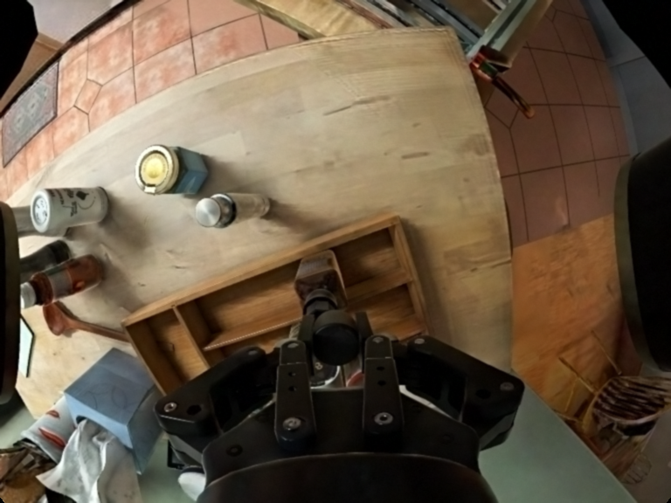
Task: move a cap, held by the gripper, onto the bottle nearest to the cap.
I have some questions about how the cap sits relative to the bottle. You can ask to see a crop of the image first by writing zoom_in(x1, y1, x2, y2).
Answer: zoom_in(280, 280, 380, 380)
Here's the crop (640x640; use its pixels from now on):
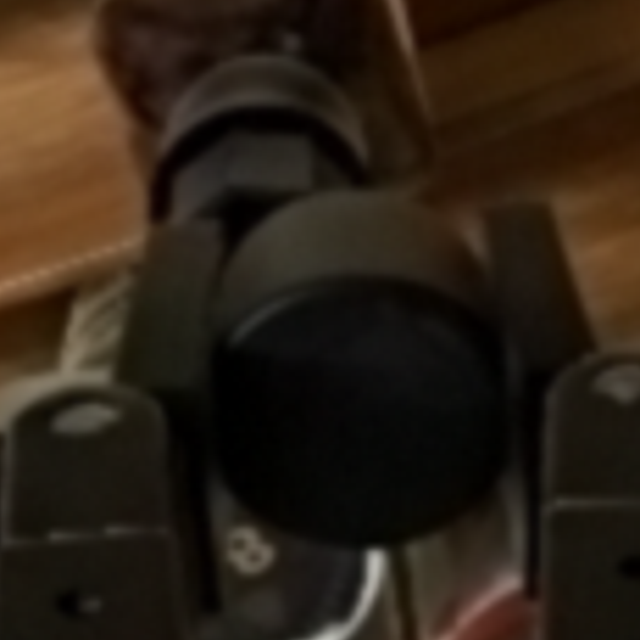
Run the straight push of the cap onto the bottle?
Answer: Not yet. Move the cap 9 mm left and 4 mm away from the camera. Then slide it straight on.
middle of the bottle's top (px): (262, 278)
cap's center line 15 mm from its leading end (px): (359, 391)
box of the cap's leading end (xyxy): [216, 188, 491, 434]
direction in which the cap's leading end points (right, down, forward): [-0.03, -0.18, 0.98]
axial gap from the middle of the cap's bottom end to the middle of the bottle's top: 17 mm
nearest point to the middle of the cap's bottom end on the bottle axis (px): (261, 355)
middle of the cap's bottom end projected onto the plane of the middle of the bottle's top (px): (347, 241)
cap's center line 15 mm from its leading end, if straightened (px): (362, 392)
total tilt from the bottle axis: 1°
